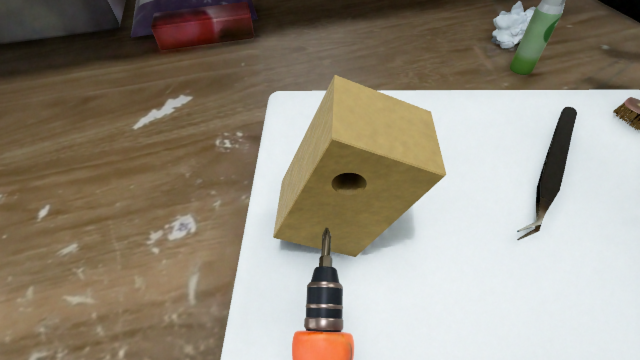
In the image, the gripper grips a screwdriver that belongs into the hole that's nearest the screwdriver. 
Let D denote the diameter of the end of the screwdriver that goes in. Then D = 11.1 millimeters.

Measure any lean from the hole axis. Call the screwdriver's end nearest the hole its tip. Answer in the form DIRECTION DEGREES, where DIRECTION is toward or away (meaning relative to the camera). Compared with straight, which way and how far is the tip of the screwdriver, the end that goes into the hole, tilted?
toward 17
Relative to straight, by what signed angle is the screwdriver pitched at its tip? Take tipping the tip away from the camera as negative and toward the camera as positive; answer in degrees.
+17°
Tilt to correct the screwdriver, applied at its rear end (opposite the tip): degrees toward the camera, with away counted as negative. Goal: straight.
17°
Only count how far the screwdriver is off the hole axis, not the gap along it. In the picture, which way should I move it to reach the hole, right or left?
right
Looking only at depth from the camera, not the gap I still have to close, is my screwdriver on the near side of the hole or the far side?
It's on the far side.
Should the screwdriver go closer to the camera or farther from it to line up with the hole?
Closer
